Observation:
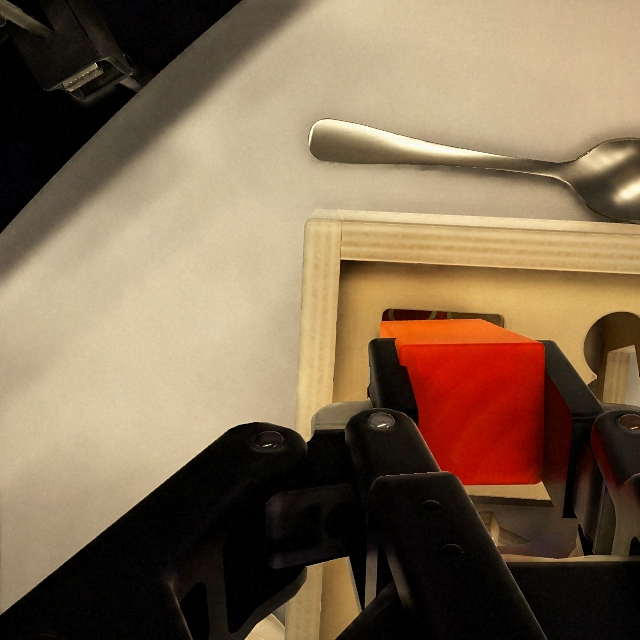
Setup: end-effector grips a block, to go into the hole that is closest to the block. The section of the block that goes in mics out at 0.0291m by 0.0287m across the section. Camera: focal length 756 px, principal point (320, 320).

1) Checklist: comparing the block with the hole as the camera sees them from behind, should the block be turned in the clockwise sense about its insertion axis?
Yes

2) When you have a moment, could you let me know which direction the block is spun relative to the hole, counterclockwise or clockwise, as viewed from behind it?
Counterclockwise

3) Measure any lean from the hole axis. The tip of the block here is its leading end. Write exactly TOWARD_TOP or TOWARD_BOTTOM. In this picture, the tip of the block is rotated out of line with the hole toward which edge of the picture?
TOWARD_BOTTOM

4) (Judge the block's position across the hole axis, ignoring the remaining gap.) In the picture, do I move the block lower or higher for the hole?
Move it lower in the picture.

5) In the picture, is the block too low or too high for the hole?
It's too high in the picture.

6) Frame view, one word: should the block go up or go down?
down

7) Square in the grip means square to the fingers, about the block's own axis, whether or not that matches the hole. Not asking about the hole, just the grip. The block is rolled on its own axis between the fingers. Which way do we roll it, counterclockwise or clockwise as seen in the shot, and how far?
Clockwise, 2°

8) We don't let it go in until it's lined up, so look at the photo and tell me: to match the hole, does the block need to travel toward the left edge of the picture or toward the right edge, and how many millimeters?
Toward the right edge, 2.9 mm

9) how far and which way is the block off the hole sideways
2.9 mm left
